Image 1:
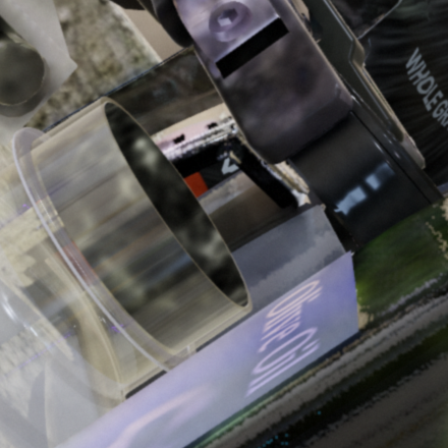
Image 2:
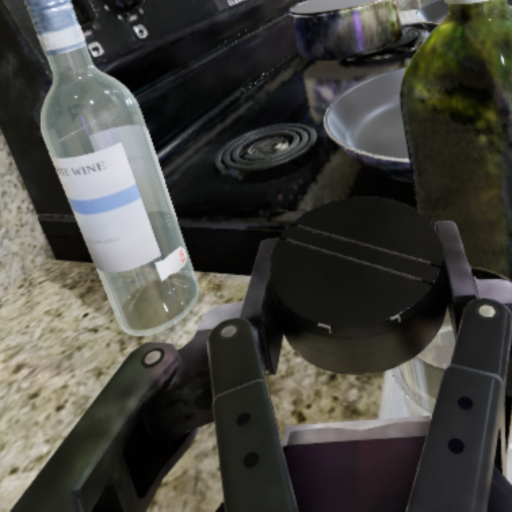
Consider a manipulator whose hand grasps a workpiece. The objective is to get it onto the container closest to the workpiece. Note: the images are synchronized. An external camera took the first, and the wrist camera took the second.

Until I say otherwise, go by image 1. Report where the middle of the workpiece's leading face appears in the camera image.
(318, 192)
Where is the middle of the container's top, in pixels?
(178, 204)
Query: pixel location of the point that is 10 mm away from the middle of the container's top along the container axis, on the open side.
(221, 176)
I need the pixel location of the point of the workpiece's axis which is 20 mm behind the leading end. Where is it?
(387, 133)
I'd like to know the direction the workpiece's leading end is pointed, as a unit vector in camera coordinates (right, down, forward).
[-0.76, 0.65, -0.05]
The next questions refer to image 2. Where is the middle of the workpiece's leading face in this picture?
(362, 296)
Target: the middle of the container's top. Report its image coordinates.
(461, 313)
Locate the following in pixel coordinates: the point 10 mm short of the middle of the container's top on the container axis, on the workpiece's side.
(458, 290)
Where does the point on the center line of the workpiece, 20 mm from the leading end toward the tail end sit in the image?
(354, 250)
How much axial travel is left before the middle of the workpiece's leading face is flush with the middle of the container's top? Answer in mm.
22.1 mm
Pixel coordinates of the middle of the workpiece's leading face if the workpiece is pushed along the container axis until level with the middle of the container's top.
(373, 347)
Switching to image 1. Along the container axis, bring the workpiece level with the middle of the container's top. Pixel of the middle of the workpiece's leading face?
(235, 247)
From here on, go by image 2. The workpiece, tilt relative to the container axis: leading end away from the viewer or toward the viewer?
away
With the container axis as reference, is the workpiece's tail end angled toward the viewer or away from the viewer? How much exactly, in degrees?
toward, 6.7°
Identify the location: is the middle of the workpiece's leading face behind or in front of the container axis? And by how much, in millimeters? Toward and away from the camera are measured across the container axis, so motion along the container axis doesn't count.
in front, 9.6 mm
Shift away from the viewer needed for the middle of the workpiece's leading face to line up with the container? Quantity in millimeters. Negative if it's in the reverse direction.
9.6
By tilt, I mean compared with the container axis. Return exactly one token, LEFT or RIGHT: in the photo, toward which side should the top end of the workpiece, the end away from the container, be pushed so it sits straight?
LEFT
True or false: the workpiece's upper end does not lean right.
false
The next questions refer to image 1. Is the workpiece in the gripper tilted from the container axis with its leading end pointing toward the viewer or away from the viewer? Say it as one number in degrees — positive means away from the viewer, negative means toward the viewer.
-2.3
